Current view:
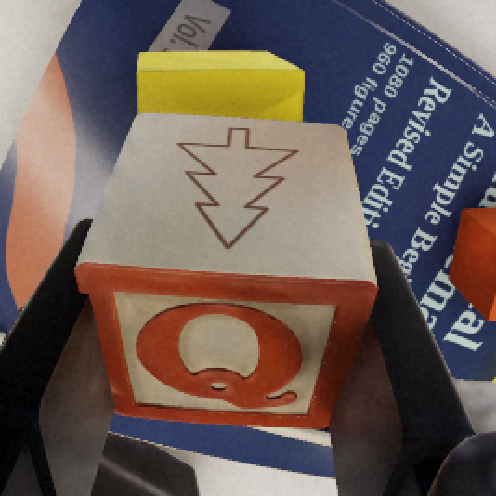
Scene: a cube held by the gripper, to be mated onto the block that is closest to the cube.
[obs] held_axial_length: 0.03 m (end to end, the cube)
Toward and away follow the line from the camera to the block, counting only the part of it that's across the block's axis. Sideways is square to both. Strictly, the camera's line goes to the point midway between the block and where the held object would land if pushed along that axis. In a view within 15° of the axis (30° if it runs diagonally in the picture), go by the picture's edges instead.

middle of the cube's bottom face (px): (236, 199)
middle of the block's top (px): (221, 154)
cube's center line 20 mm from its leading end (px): (228, 297)
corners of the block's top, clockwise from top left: (136, 70), (306, 69), (296, 227), (142, 236)
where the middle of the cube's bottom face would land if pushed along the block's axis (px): (221, 167)

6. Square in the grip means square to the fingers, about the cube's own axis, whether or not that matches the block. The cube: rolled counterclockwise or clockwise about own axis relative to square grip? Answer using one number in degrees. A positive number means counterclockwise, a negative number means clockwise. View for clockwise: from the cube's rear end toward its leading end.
+1

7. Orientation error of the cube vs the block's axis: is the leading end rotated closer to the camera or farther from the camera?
closer

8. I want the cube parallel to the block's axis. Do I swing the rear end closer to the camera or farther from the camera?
closer

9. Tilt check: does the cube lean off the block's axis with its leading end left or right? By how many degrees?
18° right

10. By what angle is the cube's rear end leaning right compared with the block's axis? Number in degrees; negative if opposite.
-18

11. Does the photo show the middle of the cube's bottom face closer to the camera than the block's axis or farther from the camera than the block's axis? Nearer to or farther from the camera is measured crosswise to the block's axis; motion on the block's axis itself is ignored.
farther

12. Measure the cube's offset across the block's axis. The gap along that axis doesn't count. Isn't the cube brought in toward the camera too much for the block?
No
